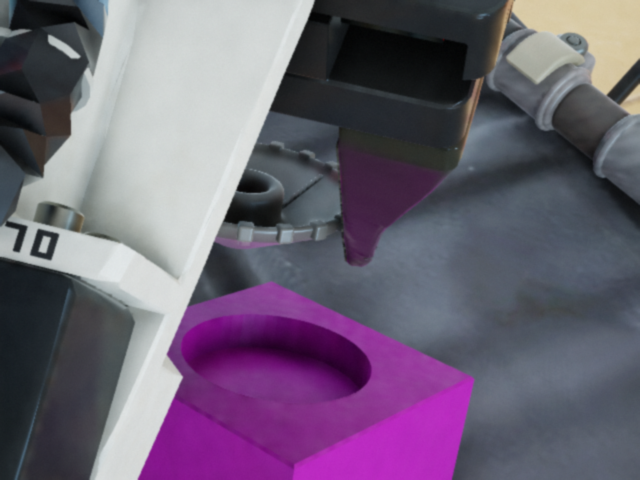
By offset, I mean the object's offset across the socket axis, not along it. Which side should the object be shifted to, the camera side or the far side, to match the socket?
The camera side, 5 mm.
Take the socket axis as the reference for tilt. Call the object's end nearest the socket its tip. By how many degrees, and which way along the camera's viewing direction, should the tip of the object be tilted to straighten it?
4° toward the camera
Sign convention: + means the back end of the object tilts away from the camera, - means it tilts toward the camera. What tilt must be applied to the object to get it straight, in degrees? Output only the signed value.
+4
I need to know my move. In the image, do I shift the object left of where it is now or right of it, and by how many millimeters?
Right of it, 13 mm
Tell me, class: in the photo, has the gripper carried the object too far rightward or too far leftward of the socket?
It has carried it too far leftward.
